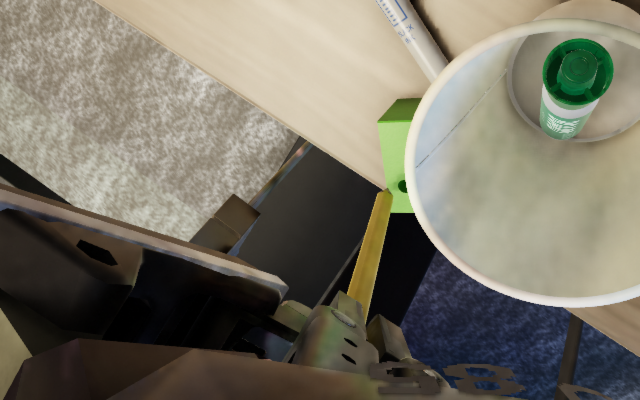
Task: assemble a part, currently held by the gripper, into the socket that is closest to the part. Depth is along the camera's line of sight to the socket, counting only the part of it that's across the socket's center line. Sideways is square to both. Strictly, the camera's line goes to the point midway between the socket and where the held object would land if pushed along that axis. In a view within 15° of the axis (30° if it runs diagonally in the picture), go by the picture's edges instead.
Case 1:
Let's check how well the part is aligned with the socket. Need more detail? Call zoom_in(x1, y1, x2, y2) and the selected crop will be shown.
zoom_in(340, 160, 440, 260)
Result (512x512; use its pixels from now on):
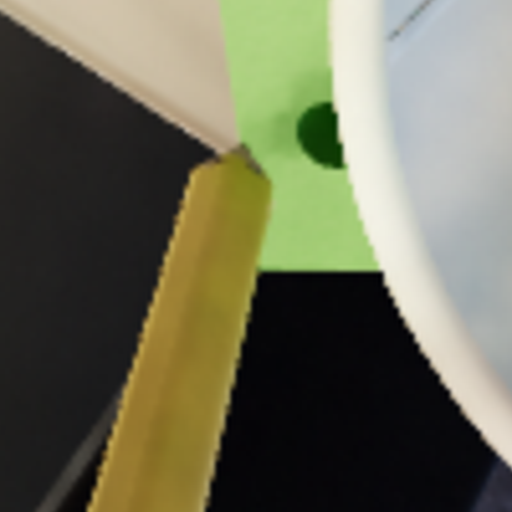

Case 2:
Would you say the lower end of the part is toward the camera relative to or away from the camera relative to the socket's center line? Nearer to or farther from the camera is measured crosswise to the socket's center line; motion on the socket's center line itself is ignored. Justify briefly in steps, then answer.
Leading end at (243, 145), socket at (331, 135)
Gap along the axis ≈ 0.9 mm
Pushed straight in, it lands at (246, 141)
Its miss has a component of 52.3 px away from the camera
Scale that way ≈ 9.88 px/mm
Offset = 52.3 / 9.88 = 5.3 mm
Answer: Away

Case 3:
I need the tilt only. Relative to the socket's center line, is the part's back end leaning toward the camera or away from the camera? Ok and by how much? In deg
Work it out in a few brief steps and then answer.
If it were straight, the part would be seen about 31° from end-on
It's seen about 16° from end-on
Its back end leans 31 - 16 = 15° toward the camera, so its leading end points away from the camera
Answer: Toward, 15°

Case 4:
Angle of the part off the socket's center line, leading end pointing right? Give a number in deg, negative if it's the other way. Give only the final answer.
-6

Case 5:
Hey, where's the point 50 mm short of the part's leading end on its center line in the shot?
(195, 328)

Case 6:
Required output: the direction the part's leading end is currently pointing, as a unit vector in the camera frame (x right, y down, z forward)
[0.16, -0.29, 0.94]

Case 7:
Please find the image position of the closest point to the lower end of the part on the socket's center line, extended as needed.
(328, 139)
